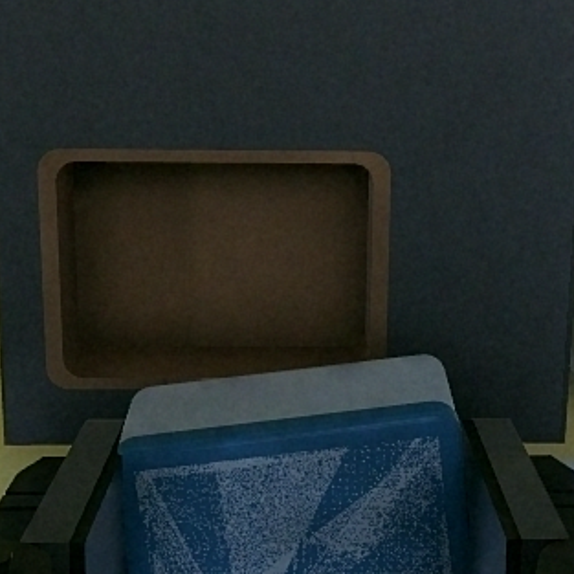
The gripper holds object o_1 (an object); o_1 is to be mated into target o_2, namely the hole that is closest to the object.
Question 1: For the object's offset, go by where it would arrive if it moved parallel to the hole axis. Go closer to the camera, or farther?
Closer.
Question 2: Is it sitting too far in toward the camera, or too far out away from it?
Too far out away from it
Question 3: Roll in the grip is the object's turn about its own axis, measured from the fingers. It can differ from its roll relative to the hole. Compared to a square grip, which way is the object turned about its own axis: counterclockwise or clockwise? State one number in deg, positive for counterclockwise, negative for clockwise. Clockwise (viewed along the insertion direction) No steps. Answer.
7
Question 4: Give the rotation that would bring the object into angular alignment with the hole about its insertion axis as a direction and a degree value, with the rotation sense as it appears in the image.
clockwise 7 deg
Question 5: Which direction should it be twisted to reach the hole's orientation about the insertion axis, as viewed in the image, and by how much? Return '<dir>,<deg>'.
clockwise,7
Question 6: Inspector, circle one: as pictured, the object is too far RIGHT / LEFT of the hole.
Right
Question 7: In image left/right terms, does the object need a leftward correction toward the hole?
Yes
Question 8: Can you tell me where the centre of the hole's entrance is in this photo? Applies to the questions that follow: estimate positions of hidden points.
(216, 272)
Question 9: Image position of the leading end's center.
(299, 464)
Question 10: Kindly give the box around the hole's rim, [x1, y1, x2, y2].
[54, 161, 373, 378]
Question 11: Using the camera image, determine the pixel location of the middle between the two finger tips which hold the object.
(299, 504)
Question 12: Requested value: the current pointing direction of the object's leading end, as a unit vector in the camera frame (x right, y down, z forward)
[-0.04, -0.25, 0.97]
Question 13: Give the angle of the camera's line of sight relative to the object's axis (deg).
31
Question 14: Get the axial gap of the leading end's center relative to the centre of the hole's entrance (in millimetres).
6.1
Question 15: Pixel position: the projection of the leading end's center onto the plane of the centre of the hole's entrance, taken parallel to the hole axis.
(300, 443)
